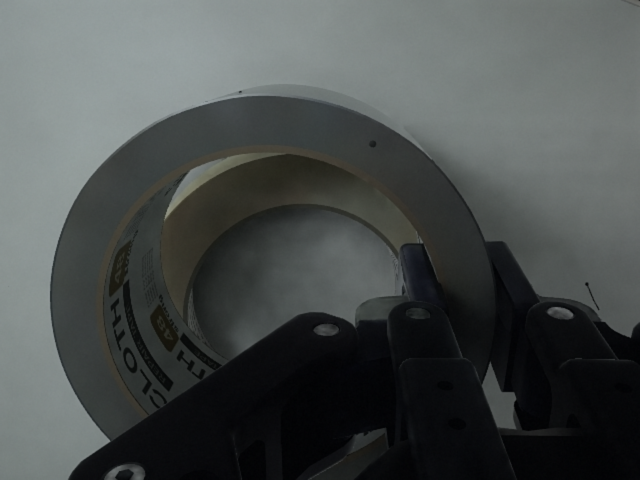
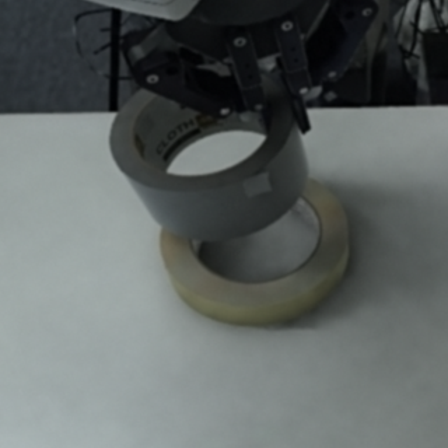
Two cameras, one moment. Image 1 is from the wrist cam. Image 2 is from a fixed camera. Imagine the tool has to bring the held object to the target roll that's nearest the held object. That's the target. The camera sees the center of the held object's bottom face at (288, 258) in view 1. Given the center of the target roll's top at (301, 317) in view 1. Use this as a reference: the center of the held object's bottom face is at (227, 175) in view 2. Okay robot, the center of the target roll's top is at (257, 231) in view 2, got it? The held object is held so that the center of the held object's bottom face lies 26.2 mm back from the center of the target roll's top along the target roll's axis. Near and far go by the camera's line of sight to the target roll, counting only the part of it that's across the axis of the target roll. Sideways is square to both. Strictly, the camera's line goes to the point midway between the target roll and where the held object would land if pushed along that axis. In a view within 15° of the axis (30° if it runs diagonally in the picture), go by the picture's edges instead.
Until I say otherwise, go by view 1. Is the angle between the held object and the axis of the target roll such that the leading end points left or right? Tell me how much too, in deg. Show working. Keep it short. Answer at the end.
Leading end at (288, 258)
30 mm back along its center line: (279, 293)
If it were straight, that would be at (297, 295)
The difference has a component of 16.8 px left
At about 3.92 px/mm, that's 16.8 / 3.92 = 4.3 mm
Its rear end leans asin(4.3 / 30) = 8° that way, so its leading end points right
So: right, 8°
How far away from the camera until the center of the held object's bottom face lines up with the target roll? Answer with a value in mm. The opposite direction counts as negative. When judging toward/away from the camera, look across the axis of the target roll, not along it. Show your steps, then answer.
View 1: leading end at (288, 258), target roll at (301, 317)
View 2: leading end at (227, 175), target roll at (257, 231)
Let g be the gap along the axis, d the offset away from view 1's camera, and s the offset to the right in view 1
s ≈ 0.2 mm
In view 1 it looks -17.7 mm out along the axis: 0.4 g + 0.91 d = -17.7
In view 2 it looks 38.6 mm out along the axis: 0.6 g - 0.73 d + 0.31 s = 38.6
Solving: g = 26.4 mm, d = -31.1 mm
So: 31.1
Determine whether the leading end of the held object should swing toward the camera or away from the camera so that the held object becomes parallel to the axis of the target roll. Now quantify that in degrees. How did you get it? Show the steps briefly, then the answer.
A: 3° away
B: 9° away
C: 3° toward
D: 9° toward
Leading end at (288, 258)
30 mm back along its center line: (279, 293)
If it were straight, that would be at (297, 295)
The difference has a component of 5.4 px toward the camera
At about 3.65 px/mm, that's 5.4 / 3.65 = 1.5 mm
Its rear end leans asin(1.5 / 30) = 3° that way, so its leading end points away from the camera
So: C
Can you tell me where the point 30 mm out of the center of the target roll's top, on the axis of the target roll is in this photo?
(309, 355)
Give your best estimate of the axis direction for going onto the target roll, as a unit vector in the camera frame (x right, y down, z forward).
[-0.12, -0.29, 0.95]
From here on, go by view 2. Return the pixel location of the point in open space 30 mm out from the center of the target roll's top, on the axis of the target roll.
(252, 203)
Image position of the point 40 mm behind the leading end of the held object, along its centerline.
(208, 134)
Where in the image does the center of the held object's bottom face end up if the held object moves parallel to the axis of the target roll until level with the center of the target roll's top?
(232, 201)
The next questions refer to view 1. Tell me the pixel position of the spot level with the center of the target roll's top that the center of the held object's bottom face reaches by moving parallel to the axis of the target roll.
(283, 234)
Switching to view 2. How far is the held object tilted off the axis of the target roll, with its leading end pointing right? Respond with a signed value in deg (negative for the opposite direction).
9
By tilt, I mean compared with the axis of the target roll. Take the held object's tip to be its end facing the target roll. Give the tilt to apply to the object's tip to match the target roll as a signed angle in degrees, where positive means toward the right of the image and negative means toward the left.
-9°
